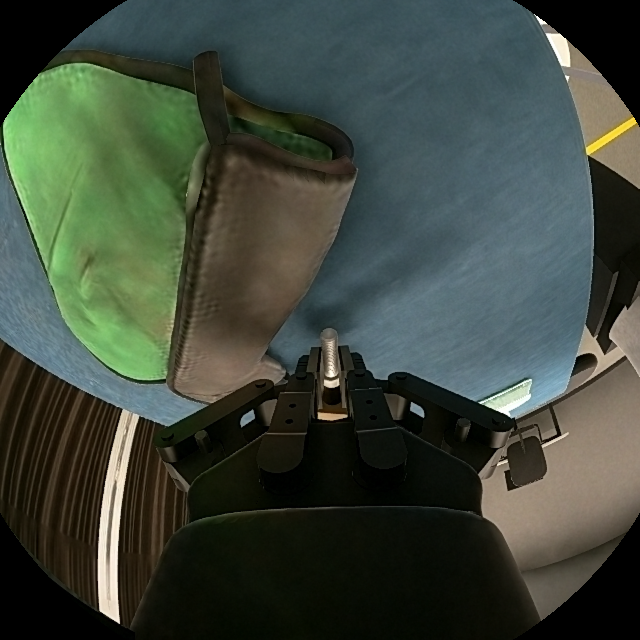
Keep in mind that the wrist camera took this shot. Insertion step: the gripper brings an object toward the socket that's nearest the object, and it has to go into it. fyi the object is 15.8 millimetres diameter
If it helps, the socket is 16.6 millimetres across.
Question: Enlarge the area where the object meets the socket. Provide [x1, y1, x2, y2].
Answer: [260, 330, 360, 430]
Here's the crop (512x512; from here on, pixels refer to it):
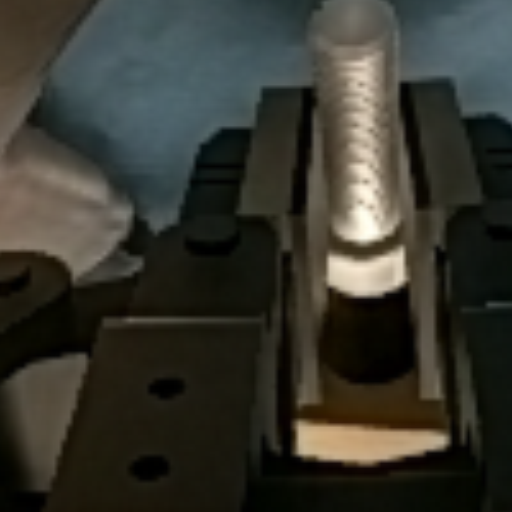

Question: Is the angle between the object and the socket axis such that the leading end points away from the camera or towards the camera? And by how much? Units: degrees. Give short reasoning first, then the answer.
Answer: Leading end at [365, 248]
30 mm back along its center line: [359, 123]
If it were straight, that would be at [322, 137]
The difference has a component of 0.6 px away from the camera
At about 6.98 px/mm, that's 0.6 / 6.98 = 0.1 mm
Its rear end leans asin(0.1 / 30) = 0° that way
=> 0°

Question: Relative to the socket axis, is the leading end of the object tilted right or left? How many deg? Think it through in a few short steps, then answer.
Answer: Leading end at [365, 248]
30 mm back along its center line: [359, 123]
If it were straight, that would be at [322, 137]
The difference has a component of 38.9 px right
At about 8.4 px/mm, that's 38.9 / 8.4 = 4.6 mm
Its rear end leans asin(4.6 / 30) = 9° that way, so its leading end points left
=> Left, 9°

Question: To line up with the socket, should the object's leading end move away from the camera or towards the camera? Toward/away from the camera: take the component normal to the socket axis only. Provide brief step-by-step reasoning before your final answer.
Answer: Leading end at [365, 248], socket at [373, 327]
Gap along the axis ≈ 2.3 mm
Pushed straight in, it lands at [368, 255]
Its miss has a component of 68.5 px away from the camera
Scale that way ≈ 6.47 px/mm
Offset = 68.5 / 6.47 = 10.6 mm
=> Towards

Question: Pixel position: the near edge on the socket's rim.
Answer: [394, 380]

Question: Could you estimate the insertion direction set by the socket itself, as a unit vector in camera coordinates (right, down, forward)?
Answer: [0.21, 0.63, 0.75]

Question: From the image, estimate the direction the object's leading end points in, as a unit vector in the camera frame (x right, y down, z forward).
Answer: [0.06, 0.68, 0.73]
